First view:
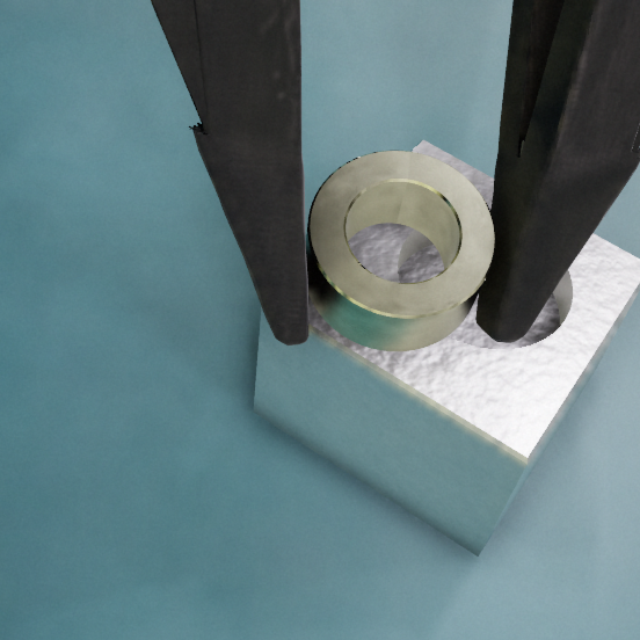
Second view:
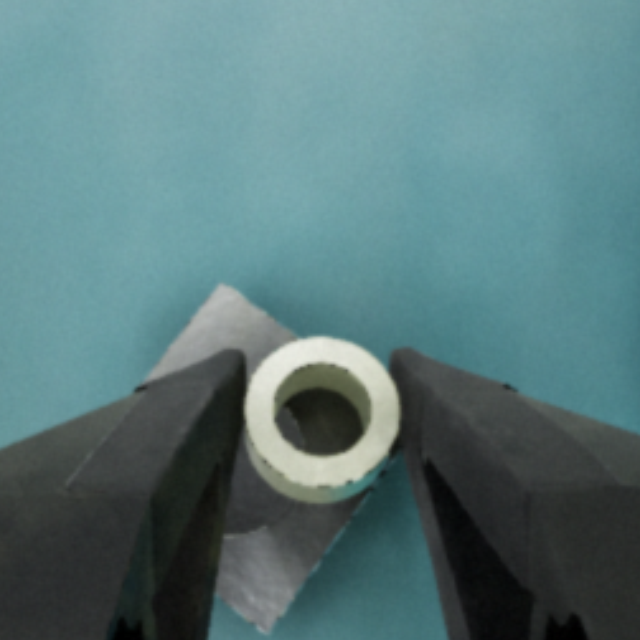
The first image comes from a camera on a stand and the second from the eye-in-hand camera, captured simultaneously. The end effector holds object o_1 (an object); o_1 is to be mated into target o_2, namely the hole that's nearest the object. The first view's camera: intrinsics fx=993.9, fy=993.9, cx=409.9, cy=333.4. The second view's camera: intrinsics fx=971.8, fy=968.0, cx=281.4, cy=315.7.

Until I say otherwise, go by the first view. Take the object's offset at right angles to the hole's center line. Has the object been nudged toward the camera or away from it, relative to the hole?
Toward it
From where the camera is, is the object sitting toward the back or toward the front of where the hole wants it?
front
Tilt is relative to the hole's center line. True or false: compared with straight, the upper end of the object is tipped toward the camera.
True
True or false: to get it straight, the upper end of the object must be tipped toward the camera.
False
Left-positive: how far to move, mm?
-13.5 mm
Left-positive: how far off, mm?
13.5 mm
